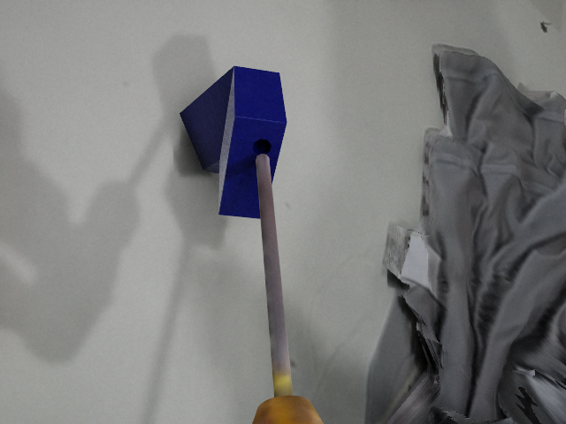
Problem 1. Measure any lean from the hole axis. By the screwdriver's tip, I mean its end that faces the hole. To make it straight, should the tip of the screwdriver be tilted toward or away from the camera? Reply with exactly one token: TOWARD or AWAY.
AWAY

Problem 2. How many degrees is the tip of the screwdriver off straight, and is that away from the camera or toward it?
6°, toward the camera

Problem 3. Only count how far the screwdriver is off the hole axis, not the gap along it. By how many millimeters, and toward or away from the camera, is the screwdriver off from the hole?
3 mm away from the camera.

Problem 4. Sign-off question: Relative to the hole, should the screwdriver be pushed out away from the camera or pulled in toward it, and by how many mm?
In toward the camera, 3 mm
